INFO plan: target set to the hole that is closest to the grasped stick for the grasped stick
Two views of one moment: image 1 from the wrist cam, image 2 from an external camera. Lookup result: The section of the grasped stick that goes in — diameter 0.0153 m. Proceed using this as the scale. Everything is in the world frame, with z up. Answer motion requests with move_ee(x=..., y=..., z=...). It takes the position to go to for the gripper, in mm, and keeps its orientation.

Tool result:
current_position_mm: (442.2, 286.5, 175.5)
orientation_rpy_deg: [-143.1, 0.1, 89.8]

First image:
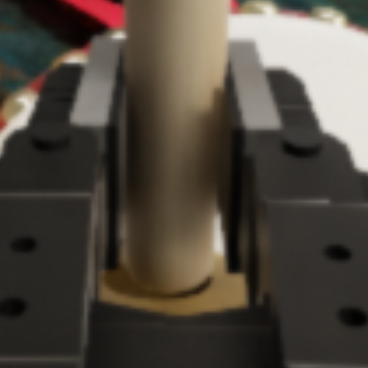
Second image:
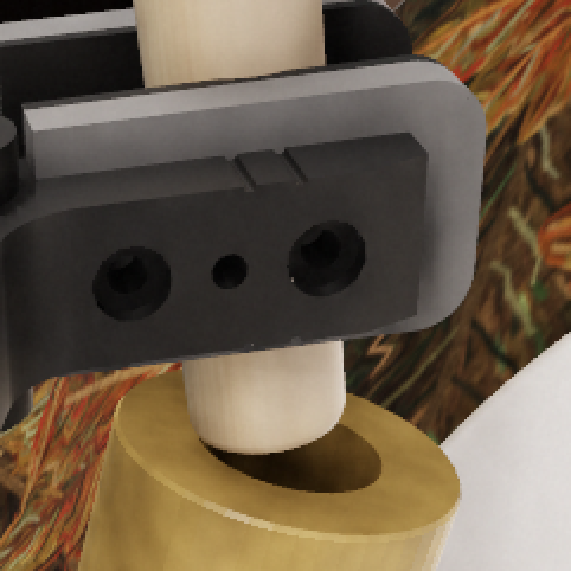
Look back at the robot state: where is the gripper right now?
(442.2, 286.5, 175.5)
